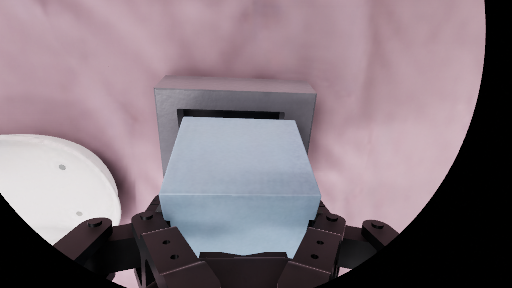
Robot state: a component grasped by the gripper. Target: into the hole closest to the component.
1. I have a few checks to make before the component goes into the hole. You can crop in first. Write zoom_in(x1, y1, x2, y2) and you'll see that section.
zoom_in(100, 38, 350, 288)
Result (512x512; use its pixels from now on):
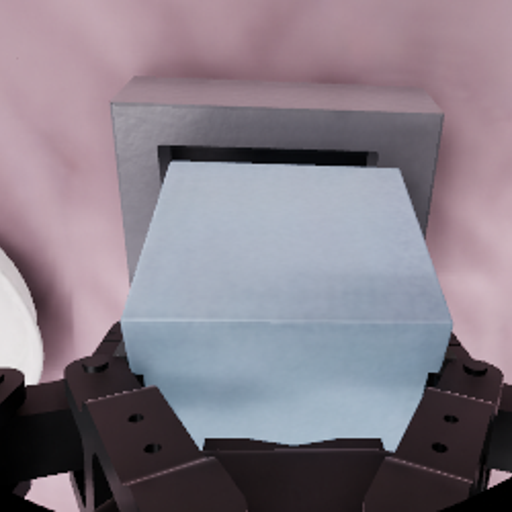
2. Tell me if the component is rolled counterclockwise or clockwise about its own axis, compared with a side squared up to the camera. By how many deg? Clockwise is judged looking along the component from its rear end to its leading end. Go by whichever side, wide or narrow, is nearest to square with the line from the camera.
clockwise, 3°
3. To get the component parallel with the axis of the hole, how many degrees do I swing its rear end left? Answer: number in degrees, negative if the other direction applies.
0
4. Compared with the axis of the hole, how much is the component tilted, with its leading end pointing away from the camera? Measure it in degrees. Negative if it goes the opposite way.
-7
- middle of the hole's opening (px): (267, 245)
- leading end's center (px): (282, 255)
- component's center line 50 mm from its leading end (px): (284, 369)
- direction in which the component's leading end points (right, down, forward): [-0.06, -0.56, 0.83]
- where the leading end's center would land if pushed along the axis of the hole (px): (282, 246)
